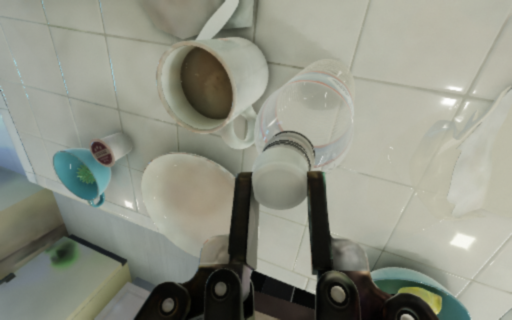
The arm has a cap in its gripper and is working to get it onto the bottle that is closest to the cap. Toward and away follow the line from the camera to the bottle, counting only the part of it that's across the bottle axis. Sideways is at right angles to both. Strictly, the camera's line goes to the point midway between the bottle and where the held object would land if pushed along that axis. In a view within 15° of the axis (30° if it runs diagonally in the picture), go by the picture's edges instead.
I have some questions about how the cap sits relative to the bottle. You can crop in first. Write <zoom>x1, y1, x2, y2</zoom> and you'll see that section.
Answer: <zoom>230, 110, 340, 220</zoom>
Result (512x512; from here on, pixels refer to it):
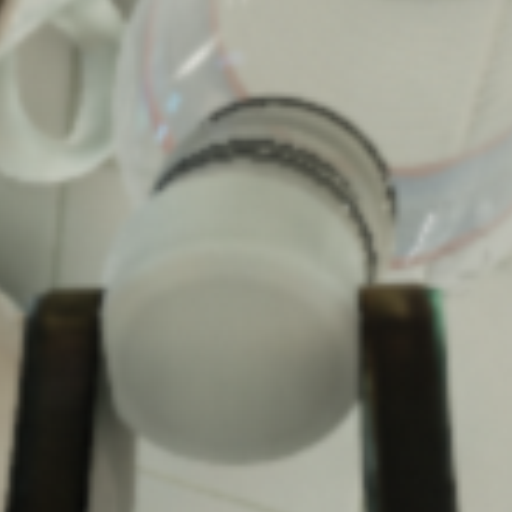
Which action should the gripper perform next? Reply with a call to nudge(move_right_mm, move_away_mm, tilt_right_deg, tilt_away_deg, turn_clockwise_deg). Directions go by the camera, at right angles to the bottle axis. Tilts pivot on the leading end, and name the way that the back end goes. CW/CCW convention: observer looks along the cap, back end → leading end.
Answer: nudge(0.4, 1.5, -14, 1, 0)
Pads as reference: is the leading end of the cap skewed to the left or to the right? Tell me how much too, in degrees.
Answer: Left, 1°
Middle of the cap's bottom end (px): (232, 286)
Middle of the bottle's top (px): (243, 274)
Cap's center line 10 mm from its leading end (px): (229, 348)
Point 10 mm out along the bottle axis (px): (217, 323)
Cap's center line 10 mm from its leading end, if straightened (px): (204, 339)
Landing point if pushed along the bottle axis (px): (245, 261)
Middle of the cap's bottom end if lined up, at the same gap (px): (230, 299)
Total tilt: 14°
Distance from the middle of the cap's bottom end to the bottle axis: 1.5 mm
